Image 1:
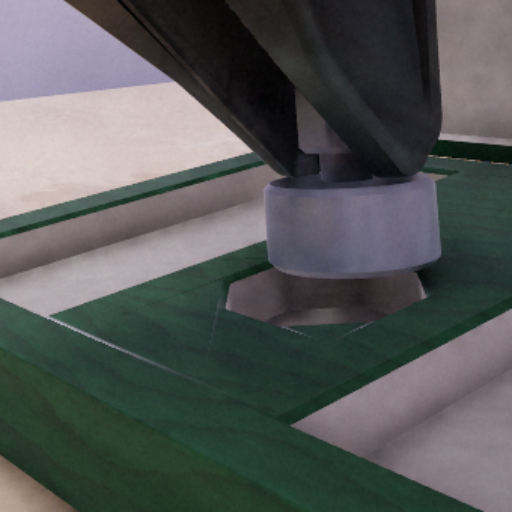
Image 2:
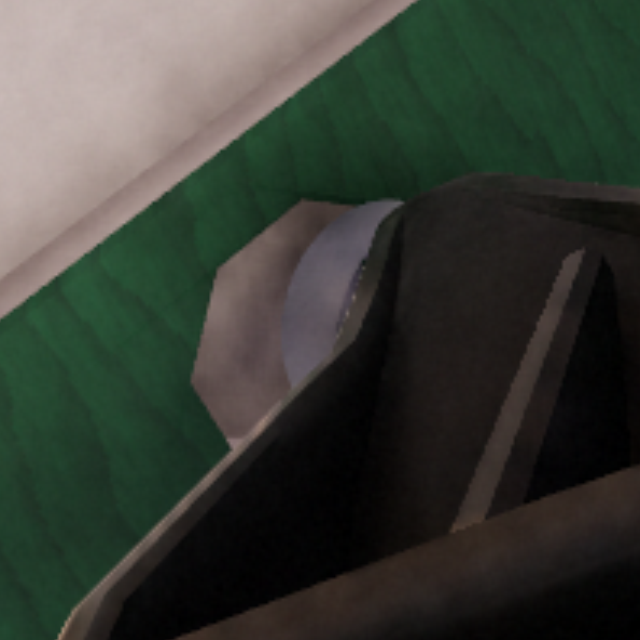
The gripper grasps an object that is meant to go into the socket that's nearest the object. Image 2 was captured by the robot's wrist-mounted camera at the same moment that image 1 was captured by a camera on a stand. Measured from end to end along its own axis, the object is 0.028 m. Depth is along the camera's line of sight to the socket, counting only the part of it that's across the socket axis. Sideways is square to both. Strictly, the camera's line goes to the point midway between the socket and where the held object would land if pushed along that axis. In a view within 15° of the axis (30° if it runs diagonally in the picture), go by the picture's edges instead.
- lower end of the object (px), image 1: (354, 261)
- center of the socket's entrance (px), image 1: (322, 285)
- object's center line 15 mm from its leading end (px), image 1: (346, 163)
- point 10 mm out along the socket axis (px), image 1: (316, 219)
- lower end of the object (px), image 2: (375, 315)
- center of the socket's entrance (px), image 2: (321, 335)
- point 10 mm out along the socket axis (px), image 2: (368, 362)
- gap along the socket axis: 2.2 mm
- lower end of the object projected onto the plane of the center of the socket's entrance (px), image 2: (364, 309)
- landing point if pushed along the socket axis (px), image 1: (355, 276)
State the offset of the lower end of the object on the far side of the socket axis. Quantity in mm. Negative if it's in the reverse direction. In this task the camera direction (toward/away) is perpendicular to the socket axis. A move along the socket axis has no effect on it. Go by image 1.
+3.3
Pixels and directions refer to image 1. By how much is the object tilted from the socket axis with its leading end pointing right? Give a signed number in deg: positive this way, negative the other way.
-1
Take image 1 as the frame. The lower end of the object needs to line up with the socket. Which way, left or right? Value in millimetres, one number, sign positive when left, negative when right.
+5.0
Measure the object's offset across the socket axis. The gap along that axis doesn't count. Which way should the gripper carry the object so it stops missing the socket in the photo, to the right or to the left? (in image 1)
It should carry it to the left.
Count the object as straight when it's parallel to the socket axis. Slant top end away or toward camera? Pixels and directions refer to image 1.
toward
